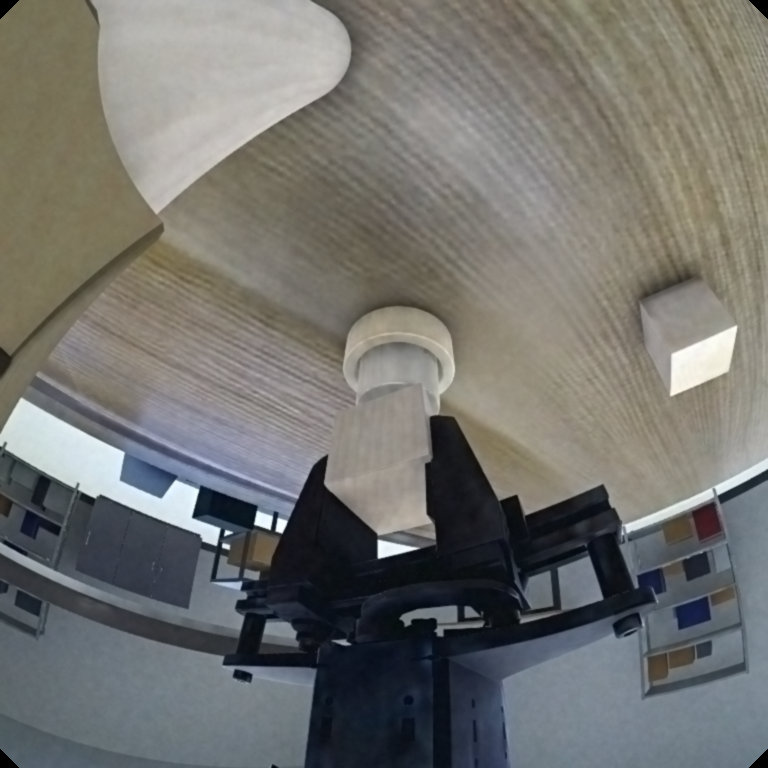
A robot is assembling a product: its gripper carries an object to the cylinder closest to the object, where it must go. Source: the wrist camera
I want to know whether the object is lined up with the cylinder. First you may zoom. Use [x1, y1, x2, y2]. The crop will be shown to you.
[250, 360, 500, 610]
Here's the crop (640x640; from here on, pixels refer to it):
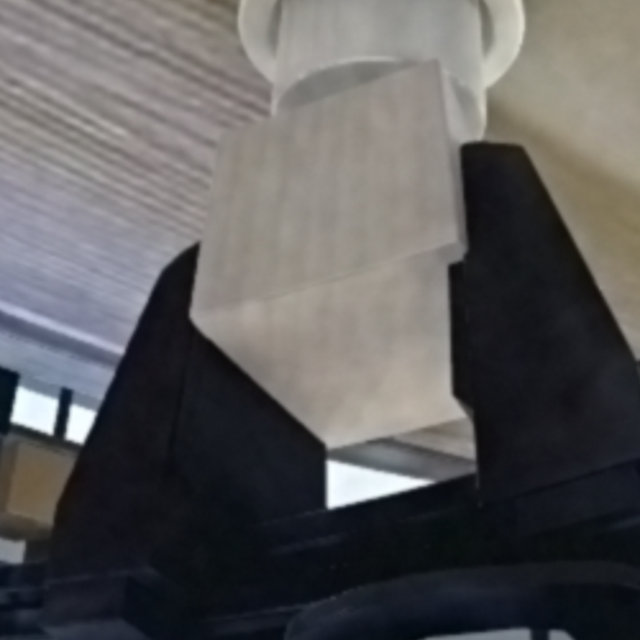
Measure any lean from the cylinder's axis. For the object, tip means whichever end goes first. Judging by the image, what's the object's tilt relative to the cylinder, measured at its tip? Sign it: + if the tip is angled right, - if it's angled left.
-2.2°
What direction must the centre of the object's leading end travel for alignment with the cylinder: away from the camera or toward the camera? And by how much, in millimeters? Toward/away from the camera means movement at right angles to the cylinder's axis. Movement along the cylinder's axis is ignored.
Away, 0.5 mm
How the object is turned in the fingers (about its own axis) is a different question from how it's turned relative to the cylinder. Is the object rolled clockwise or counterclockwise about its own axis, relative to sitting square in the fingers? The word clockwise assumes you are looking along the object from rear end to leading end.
Clockwise
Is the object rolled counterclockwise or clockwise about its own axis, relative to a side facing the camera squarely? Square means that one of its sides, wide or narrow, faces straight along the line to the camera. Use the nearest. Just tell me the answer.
Counterclockwise
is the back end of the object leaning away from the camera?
no
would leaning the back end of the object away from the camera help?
yes
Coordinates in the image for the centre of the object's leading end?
[371, 178]
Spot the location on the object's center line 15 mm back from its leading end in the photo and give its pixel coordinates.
[373, 265]
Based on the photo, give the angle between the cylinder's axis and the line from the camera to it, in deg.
55.0°
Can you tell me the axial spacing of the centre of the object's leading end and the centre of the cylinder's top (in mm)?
8.5 mm
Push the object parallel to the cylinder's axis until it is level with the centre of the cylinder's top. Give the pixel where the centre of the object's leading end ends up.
[373, 125]
